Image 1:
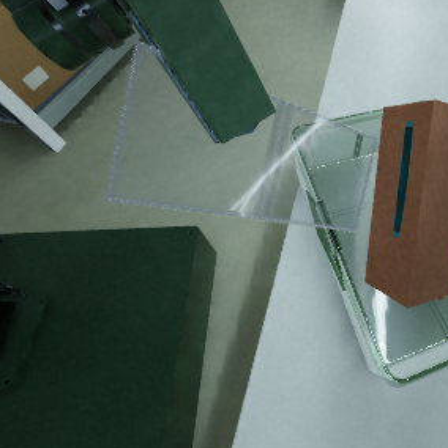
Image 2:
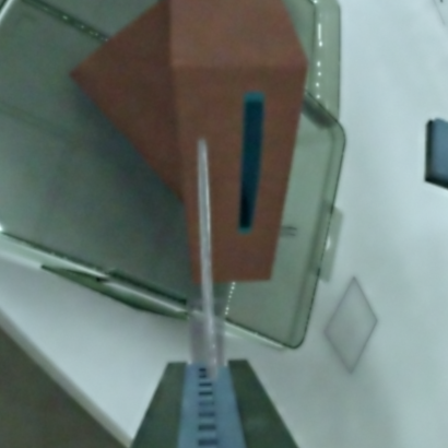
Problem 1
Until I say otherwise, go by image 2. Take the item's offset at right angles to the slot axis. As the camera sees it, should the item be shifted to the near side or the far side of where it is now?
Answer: the near side
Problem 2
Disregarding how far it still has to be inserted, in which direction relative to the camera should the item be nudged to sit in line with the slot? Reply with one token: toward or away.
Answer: toward
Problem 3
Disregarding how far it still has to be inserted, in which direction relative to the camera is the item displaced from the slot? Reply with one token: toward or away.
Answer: away
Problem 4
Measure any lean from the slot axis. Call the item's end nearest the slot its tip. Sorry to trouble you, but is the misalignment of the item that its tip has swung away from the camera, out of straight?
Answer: Yes
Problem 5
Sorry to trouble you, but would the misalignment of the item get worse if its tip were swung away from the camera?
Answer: Yes
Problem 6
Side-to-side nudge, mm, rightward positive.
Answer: 13.9 mm
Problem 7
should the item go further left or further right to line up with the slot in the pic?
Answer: further right
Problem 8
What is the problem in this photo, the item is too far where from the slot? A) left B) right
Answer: A
